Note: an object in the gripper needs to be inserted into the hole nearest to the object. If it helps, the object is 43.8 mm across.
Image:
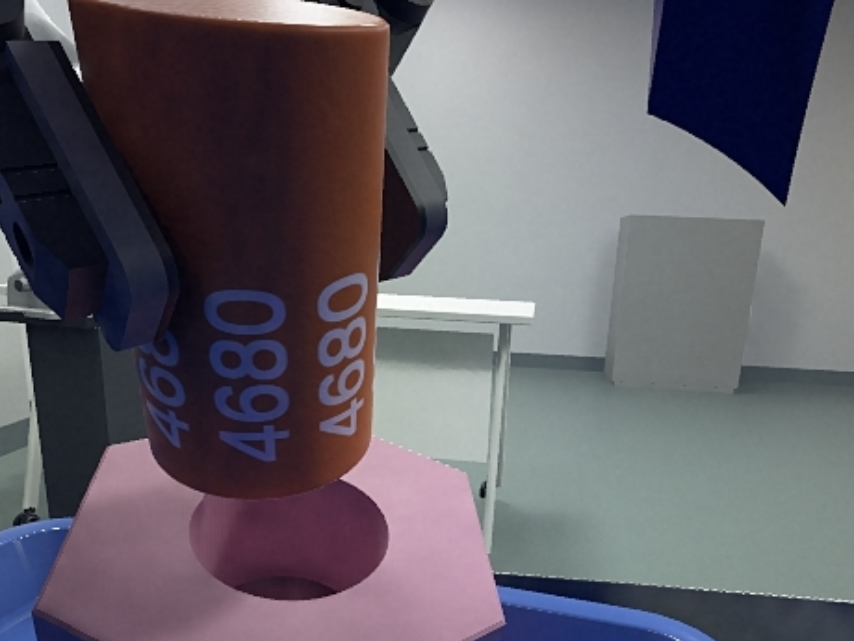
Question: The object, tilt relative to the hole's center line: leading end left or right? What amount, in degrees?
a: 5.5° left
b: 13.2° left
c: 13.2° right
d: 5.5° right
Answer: d
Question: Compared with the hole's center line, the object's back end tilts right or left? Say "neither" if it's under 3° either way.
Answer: Left
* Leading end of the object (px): [264, 433]
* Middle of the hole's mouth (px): [292, 527]
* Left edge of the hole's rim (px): [189, 522]
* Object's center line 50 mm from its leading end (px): [248, 183]
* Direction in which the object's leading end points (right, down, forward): [-0.10, 0.81, 0.58]
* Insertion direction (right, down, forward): [-0.19, 0.81, 0.55]
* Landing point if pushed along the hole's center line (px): [259, 524]
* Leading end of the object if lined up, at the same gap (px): [301, 437]
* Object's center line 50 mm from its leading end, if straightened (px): [279, 186]
